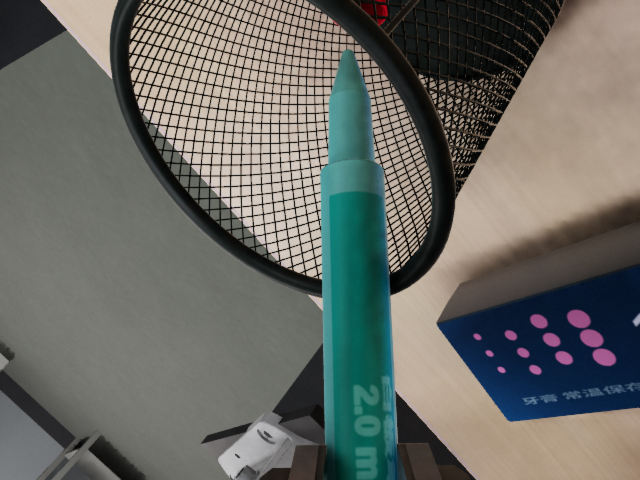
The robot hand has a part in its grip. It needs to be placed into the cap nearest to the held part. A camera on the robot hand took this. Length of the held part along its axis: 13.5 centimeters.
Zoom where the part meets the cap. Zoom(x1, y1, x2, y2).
zoom(240, 0, 420, 180)
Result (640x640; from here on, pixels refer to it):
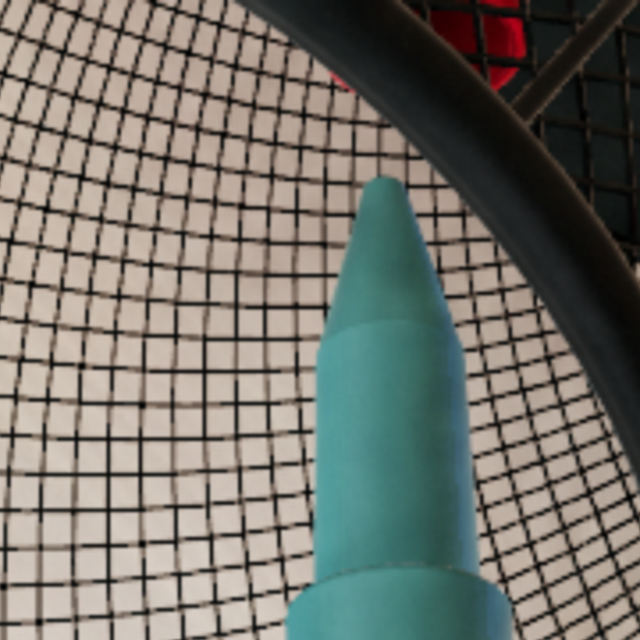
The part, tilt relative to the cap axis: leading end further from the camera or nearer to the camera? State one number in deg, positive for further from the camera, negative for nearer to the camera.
-1
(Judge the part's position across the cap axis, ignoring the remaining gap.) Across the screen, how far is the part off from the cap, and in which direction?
2 mm to the left
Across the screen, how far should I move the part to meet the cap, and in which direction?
2 mm to the right
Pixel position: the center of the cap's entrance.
(421, 47)
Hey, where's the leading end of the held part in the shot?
(383, 184)
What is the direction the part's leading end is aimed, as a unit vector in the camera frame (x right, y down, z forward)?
[-0.02, -0.95, 0.32]
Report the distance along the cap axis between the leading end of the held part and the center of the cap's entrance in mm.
12 mm
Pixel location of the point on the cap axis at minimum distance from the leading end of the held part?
(415, 185)
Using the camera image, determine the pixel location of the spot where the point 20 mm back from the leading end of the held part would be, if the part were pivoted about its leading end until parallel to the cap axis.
(373, 418)
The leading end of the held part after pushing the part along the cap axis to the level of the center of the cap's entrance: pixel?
(390, 47)
